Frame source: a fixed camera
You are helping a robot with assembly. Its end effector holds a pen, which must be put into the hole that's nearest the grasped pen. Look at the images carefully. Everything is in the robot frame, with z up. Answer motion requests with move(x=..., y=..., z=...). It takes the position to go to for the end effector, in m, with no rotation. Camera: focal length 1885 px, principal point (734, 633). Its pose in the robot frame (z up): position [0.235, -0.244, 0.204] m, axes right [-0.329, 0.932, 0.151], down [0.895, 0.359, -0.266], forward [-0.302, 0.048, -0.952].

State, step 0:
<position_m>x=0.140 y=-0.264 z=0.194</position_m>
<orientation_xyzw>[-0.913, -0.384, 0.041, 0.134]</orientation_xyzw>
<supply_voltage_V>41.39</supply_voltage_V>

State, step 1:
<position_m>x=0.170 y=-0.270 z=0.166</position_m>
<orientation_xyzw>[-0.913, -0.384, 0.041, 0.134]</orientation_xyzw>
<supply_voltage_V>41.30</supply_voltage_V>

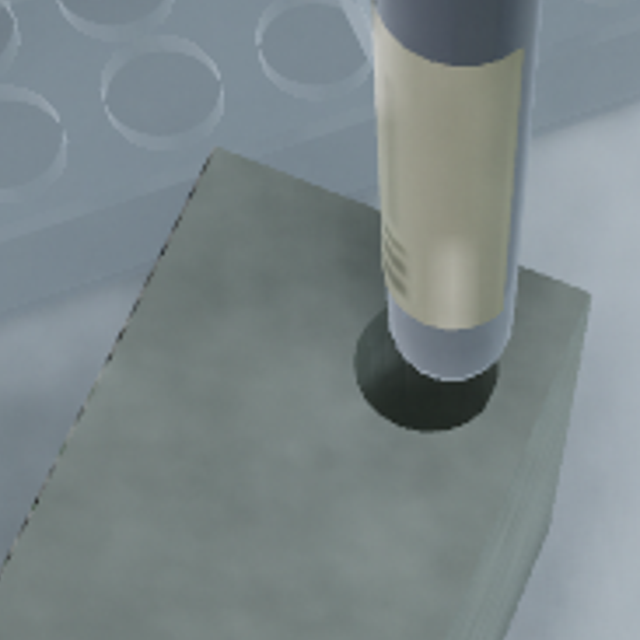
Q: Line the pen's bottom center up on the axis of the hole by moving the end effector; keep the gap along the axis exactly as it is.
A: move(x=0.172, y=-0.271, z=0.166)
